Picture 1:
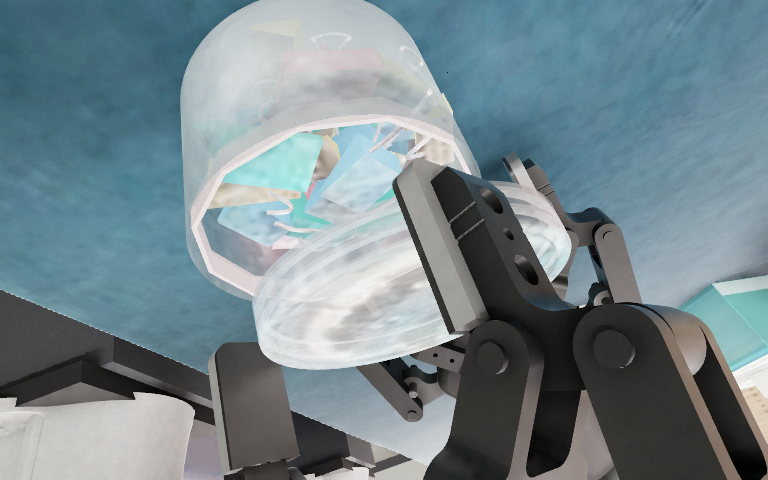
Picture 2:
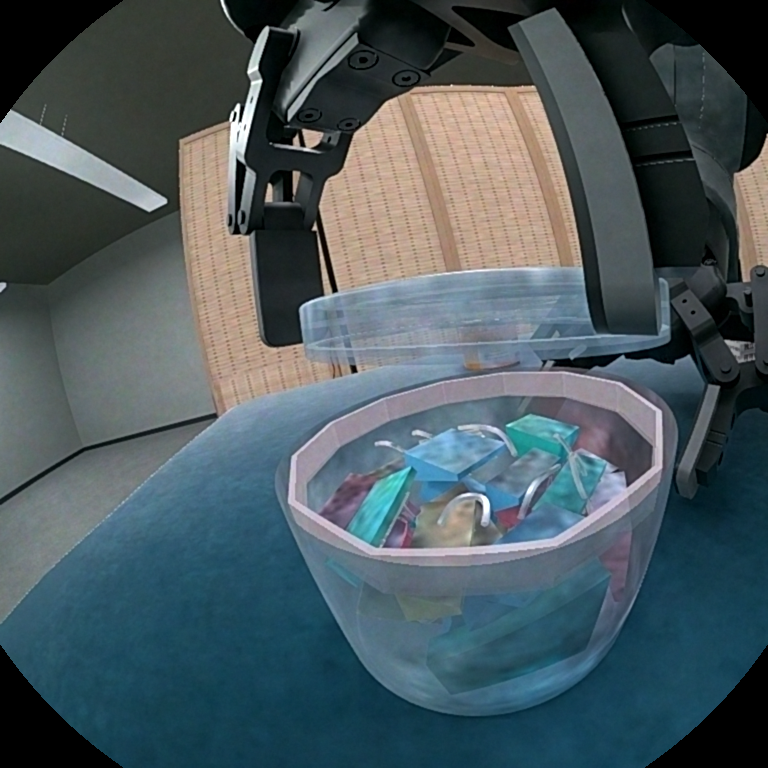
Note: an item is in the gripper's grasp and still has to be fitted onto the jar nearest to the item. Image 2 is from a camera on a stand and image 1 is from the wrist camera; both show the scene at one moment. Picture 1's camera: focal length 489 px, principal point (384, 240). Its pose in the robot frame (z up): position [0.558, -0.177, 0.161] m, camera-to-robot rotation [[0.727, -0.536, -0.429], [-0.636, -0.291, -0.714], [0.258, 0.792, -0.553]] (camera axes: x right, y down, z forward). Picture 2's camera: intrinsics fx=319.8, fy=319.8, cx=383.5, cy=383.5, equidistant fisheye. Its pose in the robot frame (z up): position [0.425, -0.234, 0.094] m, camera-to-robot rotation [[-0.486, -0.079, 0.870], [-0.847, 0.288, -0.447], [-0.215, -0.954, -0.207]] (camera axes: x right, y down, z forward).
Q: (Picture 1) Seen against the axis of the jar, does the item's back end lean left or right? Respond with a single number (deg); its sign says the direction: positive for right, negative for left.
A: 1
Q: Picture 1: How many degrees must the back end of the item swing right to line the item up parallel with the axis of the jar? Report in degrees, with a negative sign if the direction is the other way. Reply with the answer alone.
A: -1
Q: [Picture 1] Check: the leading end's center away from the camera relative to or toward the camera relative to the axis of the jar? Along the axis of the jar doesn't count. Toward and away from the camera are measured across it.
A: Away
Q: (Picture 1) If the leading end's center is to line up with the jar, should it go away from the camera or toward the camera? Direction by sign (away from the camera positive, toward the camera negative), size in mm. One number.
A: -11
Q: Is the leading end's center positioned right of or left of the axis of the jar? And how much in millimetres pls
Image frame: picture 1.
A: Right, 16 mm
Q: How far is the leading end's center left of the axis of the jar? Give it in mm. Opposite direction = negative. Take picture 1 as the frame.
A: -16
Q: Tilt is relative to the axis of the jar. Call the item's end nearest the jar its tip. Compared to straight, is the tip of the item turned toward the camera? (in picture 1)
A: Yes
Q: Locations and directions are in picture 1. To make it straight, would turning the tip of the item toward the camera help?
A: No
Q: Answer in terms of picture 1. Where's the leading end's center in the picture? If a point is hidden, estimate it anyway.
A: (408, 276)
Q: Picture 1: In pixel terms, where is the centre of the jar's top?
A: (342, 228)
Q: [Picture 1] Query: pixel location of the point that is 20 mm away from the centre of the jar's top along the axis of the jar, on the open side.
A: (356, 278)
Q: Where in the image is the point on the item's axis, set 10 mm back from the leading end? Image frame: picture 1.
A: (417, 303)
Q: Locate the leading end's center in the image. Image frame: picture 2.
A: (487, 334)
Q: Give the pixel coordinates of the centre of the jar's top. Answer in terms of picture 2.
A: (471, 421)
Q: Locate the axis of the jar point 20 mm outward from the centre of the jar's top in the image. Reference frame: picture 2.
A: (458, 342)
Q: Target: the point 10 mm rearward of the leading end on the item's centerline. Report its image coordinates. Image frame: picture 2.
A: (484, 299)
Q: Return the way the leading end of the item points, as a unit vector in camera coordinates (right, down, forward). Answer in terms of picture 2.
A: [0.11, 0.97, 0.20]
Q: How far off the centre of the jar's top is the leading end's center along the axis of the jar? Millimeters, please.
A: 19 mm
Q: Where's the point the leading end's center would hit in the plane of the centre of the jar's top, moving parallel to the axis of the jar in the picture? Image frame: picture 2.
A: (496, 395)
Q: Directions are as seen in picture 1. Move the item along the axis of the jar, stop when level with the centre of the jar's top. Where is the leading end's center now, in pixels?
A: (393, 233)
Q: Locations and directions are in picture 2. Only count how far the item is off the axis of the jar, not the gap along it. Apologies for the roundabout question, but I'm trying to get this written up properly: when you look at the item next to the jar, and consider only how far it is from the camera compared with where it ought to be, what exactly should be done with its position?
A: Move it closer to the camera
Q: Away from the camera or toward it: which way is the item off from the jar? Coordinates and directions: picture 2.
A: away
